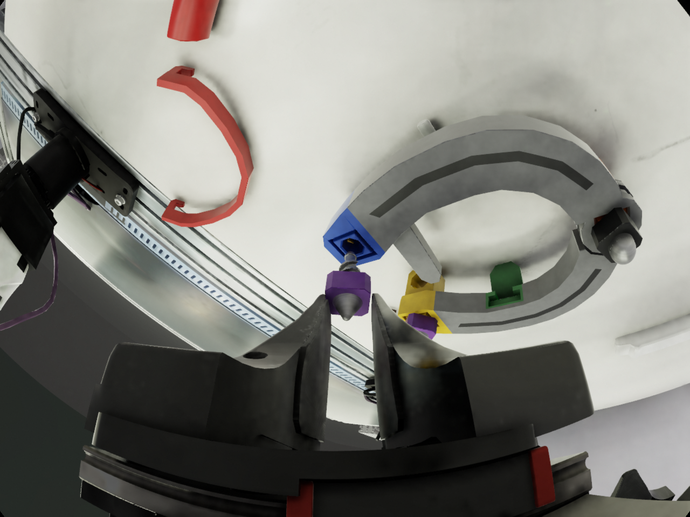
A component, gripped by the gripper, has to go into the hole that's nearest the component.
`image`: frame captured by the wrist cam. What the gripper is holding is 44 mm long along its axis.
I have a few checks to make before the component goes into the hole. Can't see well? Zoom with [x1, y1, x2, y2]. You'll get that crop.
[310, 210, 410, 310]
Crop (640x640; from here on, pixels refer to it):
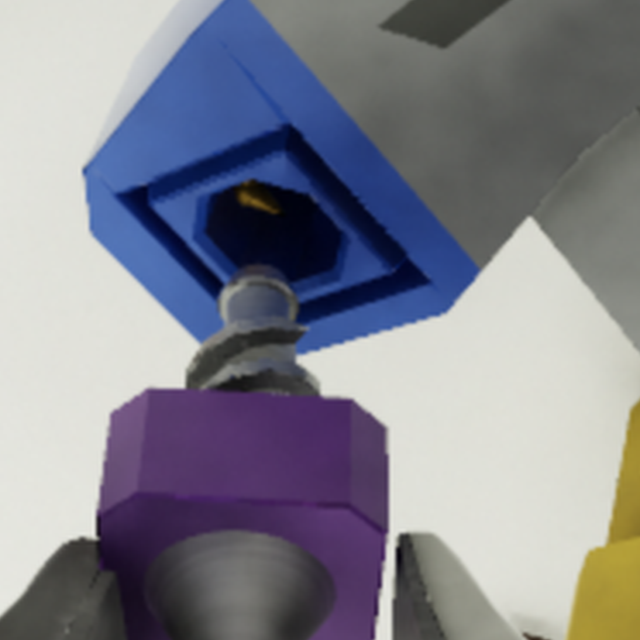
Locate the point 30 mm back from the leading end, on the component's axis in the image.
[242, 550]
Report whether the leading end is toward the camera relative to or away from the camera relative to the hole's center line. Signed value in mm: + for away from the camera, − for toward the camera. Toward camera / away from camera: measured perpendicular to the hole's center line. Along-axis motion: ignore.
3.9
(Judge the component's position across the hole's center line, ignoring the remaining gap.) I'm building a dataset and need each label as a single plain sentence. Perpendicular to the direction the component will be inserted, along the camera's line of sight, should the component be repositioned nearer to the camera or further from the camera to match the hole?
It should be repositioned nearer to the camera.
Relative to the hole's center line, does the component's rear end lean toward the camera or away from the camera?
Toward
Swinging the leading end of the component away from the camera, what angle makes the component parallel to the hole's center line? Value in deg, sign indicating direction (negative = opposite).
-9
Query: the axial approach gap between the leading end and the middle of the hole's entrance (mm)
2.0 mm
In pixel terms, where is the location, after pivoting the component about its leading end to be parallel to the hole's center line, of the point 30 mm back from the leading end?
[159, 565]
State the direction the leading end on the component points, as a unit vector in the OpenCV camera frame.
[0.06, -0.68, 0.73]
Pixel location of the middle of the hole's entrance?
[270, 238]
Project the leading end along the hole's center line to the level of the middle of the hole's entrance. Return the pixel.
[265, 268]
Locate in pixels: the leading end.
[259, 284]
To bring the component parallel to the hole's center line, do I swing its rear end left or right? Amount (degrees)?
Left, 11 deg
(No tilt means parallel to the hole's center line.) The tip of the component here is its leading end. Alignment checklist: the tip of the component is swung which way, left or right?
left
